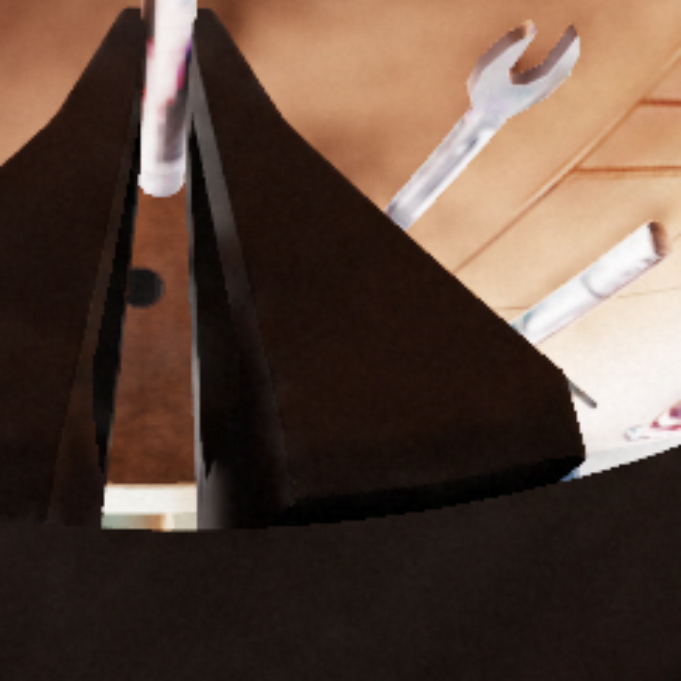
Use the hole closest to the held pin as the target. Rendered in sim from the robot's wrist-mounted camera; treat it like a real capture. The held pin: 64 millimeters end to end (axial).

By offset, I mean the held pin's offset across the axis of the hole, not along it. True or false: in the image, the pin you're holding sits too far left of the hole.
False
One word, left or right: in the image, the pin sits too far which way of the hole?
right
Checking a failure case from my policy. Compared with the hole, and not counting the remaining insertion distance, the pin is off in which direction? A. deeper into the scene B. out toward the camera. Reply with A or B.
A
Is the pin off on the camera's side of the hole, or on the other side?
the other side
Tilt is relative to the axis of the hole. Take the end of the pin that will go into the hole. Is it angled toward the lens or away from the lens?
Toward the lens
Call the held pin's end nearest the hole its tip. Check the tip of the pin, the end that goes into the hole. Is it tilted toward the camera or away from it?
Toward the camera
